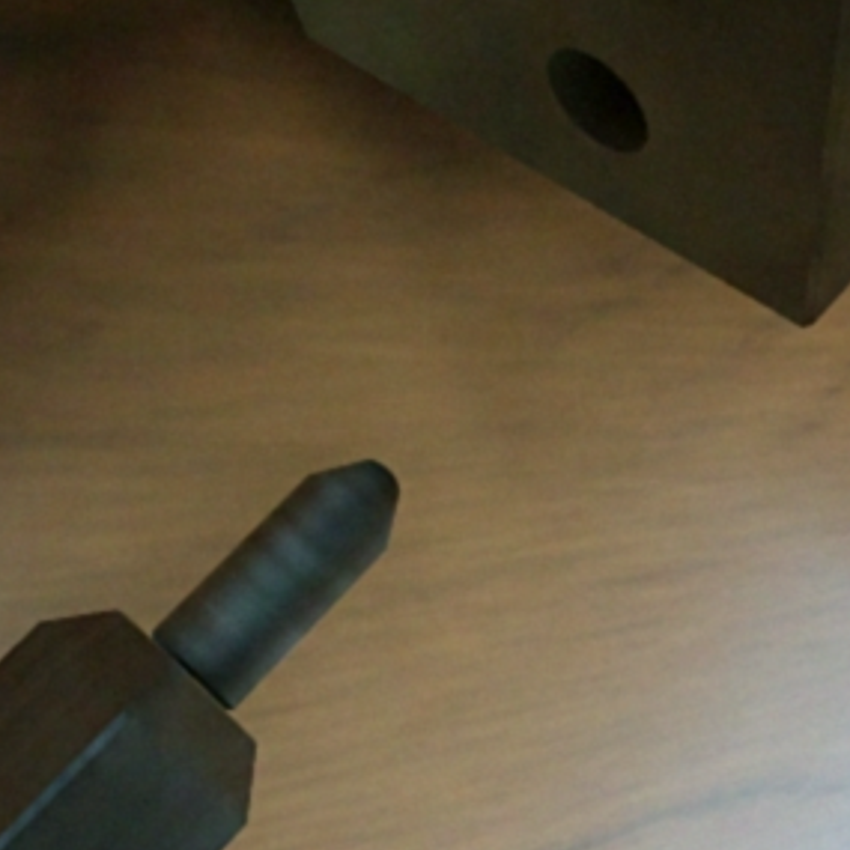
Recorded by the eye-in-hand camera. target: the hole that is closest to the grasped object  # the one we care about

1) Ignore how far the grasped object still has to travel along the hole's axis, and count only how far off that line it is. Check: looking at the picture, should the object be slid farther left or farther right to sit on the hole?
Farther left
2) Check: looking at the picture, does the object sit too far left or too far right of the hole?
Too far right
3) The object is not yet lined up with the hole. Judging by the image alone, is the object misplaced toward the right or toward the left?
Toward the right
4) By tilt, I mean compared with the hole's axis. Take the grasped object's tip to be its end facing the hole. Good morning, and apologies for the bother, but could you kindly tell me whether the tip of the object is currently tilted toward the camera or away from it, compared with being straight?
Away
